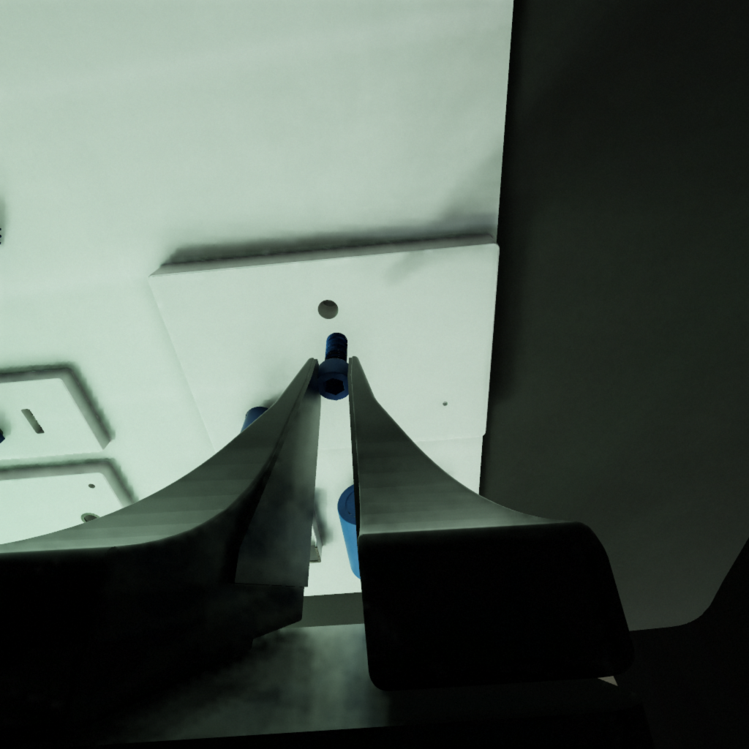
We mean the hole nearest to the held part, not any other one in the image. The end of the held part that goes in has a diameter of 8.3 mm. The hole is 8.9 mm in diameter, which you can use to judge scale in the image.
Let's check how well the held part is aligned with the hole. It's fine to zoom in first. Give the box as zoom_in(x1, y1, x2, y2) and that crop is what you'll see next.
zoom_in(280, 270, 400, 390)
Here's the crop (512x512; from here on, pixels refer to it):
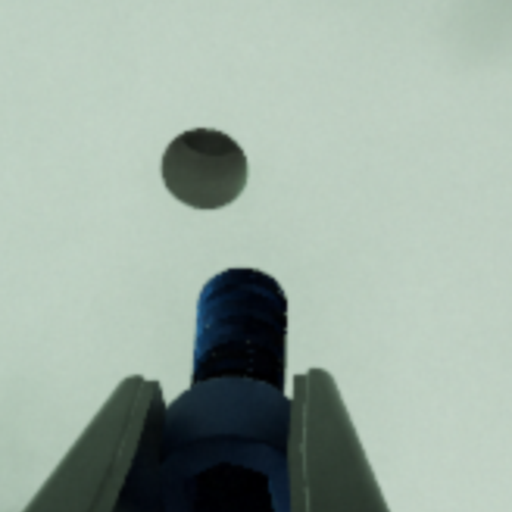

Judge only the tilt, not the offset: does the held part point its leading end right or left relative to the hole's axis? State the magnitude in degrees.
left, 1 deg

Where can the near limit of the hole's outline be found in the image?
(210, 129)

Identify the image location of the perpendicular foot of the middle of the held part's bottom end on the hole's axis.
(184, 292)

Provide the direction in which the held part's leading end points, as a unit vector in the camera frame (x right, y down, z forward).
[-0.03, -0.61, 0.79]

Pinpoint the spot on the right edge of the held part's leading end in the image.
(287, 307)

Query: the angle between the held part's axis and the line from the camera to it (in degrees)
33 deg

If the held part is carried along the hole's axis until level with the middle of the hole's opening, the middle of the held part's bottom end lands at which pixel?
(255, 177)

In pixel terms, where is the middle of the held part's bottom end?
(242, 301)

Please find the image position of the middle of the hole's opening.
(204, 169)

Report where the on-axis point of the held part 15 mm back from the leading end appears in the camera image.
(235, 397)

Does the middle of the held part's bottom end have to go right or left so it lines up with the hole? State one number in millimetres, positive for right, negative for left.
-5.4

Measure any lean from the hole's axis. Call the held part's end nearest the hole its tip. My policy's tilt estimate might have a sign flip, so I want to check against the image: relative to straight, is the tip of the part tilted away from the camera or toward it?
The tip is tilted toward the camera.

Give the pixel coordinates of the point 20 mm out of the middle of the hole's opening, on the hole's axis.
(190, 255)

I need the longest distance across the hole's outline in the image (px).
87 px

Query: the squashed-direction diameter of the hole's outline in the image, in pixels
78 px
